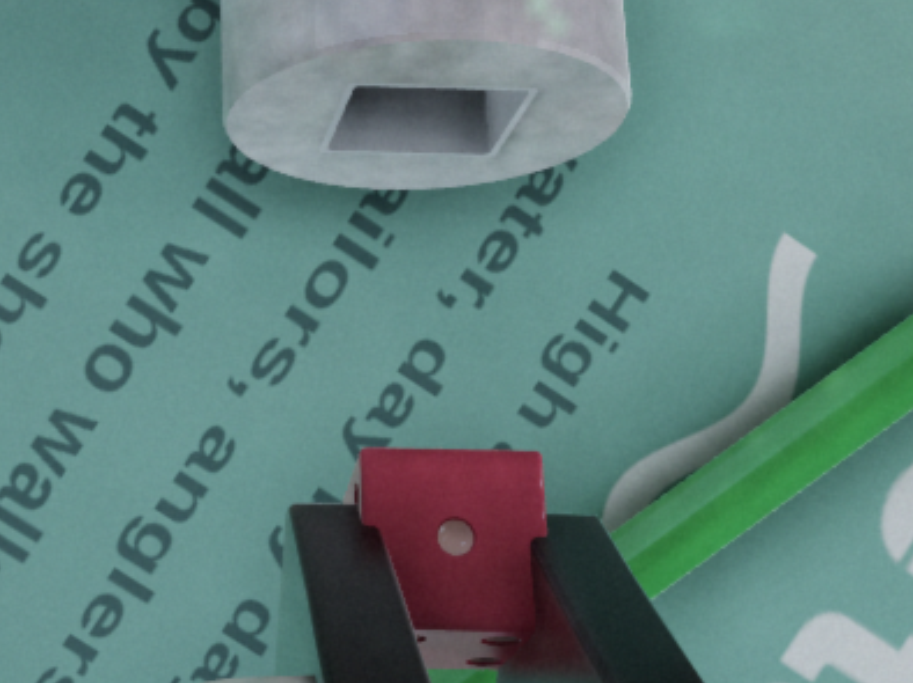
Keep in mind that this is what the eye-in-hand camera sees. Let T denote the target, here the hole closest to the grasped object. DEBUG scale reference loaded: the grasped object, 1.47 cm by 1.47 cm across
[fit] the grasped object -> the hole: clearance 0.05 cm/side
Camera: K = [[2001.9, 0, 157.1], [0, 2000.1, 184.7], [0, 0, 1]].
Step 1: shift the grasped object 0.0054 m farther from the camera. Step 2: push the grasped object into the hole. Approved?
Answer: No. Swing the grasped object's tail end 5.6° farther from the camera, pivoting on its leading end. Twist it 3.5° clockwise, as seen from its tail end. Then make that move, and push it straight in.
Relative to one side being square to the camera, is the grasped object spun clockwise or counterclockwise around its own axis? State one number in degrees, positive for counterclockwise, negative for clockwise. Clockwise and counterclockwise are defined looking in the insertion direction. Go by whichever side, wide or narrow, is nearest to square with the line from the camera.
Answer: -9.2
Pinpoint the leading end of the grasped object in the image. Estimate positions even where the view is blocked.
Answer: (438, 474)
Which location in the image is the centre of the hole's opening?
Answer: (424, 121)
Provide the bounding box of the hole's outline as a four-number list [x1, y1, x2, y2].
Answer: [326, 85, 530, 154]
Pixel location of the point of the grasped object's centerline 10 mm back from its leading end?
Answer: (443, 592)
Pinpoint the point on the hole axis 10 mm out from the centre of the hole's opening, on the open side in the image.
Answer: (430, 224)
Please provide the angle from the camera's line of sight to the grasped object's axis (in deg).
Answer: 72.6
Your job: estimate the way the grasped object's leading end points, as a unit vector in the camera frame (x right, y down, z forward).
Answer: [0.02, -0.90, 0.43]
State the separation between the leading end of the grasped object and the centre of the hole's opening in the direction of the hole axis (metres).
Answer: 0.0341
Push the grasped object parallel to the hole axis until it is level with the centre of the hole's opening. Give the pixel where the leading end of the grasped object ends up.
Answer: (418, 99)
